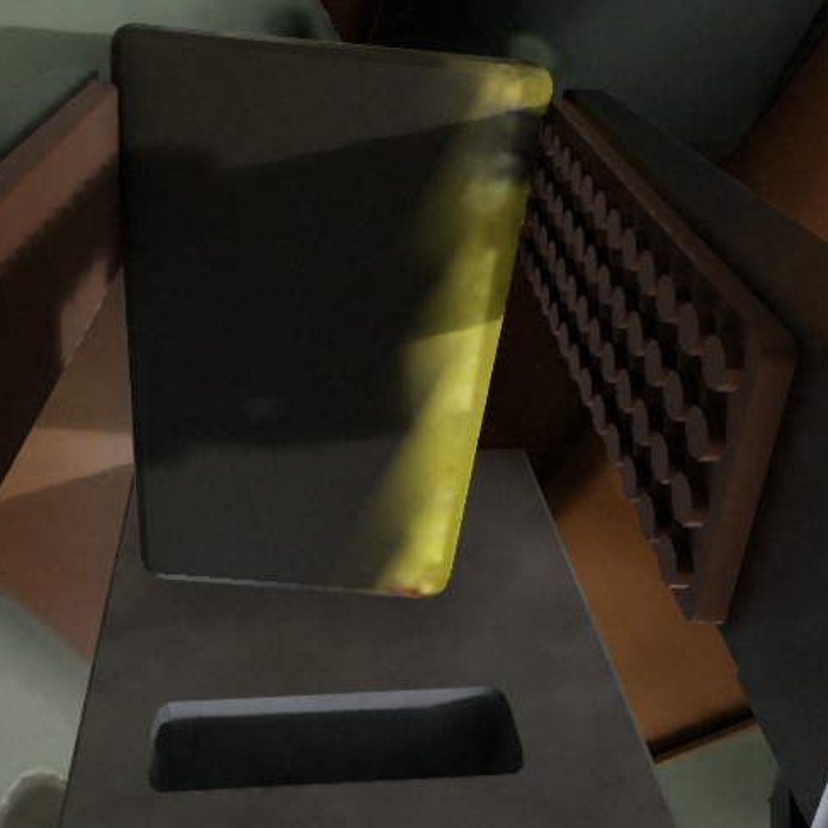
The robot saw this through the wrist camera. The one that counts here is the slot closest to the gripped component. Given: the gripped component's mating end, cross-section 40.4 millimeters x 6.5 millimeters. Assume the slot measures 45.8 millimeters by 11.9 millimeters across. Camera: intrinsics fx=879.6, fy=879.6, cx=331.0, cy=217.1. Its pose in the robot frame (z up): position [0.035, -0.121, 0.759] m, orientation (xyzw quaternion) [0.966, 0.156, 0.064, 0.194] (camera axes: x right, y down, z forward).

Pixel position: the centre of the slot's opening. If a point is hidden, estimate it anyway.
(335, 736)

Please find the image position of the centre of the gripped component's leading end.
(294, 579)

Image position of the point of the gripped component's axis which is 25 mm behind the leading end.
(308, 394)

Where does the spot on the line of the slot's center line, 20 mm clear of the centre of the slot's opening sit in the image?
(337, 618)

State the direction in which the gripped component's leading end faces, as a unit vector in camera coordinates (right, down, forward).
[-0.08, 0.97, 0.23]

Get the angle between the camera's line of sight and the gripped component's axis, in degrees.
54

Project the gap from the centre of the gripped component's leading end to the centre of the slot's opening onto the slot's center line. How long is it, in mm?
18 mm

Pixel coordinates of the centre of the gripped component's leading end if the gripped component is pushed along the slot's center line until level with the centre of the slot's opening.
(295, 680)

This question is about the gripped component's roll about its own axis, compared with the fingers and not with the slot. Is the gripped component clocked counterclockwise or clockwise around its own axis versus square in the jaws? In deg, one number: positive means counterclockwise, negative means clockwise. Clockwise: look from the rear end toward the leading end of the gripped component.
0

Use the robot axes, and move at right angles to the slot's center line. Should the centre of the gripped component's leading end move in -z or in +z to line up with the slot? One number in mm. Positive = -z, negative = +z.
-8

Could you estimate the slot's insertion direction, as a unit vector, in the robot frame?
[0.32, -0.95, 0.00]

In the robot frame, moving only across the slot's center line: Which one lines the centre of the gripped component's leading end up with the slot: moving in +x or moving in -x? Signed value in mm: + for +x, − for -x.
5

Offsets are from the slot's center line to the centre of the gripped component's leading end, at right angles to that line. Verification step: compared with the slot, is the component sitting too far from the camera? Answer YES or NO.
YES

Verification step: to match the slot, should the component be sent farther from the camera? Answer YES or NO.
NO

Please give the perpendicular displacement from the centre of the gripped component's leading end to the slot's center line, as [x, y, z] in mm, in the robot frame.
[4.6, 1.5, 8.3]

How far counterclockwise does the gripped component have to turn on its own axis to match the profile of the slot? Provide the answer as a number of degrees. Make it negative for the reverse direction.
4

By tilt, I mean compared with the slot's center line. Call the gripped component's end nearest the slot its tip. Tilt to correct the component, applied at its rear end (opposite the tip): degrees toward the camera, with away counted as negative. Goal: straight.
10°

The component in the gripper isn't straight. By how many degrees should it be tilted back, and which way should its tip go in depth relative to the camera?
10°, tip away from the camera

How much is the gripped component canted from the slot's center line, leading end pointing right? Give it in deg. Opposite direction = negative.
-4

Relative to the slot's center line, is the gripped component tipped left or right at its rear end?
right

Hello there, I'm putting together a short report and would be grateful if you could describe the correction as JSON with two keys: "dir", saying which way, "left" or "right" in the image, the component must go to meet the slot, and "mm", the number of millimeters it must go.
{"dir": "right", "mm": 5}

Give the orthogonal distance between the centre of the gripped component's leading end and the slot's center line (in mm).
10
